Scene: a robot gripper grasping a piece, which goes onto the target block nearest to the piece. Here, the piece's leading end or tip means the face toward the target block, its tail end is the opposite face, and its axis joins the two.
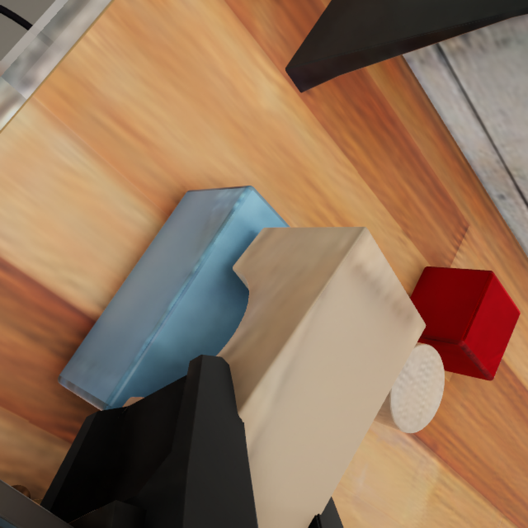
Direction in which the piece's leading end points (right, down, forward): [-0.65, -0.04, 0.76]
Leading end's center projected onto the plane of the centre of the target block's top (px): [205, 370]
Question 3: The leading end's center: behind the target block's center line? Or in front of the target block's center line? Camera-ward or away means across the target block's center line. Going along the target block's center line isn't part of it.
In front
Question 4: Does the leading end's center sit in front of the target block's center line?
Yes
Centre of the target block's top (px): [224, 323]
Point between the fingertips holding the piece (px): [220, 439]
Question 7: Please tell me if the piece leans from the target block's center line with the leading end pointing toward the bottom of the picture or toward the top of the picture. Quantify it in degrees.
Down, 2°
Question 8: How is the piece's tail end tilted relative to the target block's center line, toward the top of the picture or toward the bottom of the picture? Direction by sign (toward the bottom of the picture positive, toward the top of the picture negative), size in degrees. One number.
-2
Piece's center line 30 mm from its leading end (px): [316, 407]
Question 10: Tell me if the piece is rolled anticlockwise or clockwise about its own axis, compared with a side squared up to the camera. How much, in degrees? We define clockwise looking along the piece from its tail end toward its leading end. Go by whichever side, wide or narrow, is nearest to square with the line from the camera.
Clockwise, 22°
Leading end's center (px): [217, 375]
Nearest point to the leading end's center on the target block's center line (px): [237, 326]
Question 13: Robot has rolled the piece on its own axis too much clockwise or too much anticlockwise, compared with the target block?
clockwise
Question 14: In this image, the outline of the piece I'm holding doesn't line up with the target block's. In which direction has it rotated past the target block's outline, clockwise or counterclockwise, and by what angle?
Clockwise, 7°.
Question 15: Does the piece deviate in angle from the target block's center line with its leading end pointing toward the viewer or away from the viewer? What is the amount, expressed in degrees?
Toward, 1°
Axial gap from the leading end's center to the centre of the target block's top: 5.1 mm
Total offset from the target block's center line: 11.4 mm
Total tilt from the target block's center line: 2°
